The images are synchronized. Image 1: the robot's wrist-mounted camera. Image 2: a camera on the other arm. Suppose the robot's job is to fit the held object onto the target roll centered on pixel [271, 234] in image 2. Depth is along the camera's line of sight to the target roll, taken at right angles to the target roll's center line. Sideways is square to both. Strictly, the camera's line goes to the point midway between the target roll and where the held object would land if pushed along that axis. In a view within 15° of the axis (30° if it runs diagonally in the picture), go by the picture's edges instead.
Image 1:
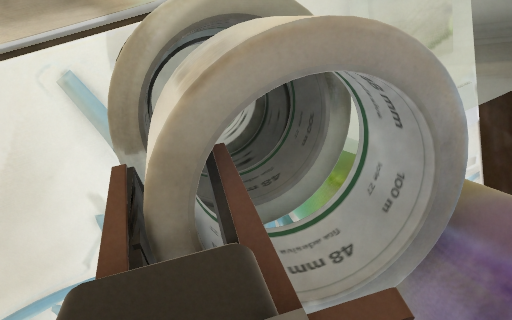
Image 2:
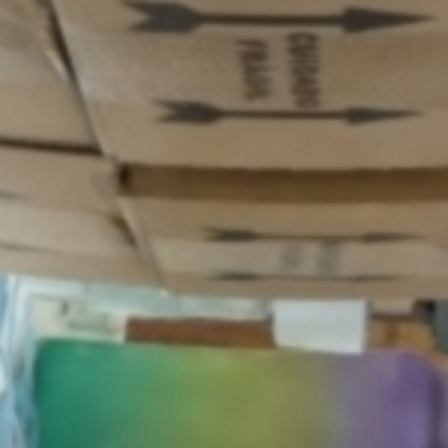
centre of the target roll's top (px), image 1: [241, 118]
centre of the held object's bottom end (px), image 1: [276, 149]
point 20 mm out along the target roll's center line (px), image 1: [252, 126]
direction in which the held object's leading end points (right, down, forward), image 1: [-0.25, -0.37, 0.89]
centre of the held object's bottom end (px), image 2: [289, 262]
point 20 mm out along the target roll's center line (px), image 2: [307, 235]
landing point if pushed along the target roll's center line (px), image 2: [270, 262]
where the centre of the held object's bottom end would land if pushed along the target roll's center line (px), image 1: [269, 144]

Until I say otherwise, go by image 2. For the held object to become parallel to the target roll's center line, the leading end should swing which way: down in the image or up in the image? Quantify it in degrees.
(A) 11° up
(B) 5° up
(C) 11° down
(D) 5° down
D

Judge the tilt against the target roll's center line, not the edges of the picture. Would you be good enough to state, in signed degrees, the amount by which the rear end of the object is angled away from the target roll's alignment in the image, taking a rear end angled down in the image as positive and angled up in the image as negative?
+5°

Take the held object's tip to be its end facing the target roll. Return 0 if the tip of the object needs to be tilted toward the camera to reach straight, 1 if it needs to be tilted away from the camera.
0

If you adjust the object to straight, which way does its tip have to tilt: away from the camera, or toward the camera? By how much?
Toward the camera, 4 degrees

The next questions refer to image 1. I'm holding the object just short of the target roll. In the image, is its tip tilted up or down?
Up

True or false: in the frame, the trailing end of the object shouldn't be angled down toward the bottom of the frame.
True

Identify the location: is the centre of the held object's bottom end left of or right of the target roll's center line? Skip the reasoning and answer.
right

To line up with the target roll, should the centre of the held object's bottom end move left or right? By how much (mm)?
13.1 mm left
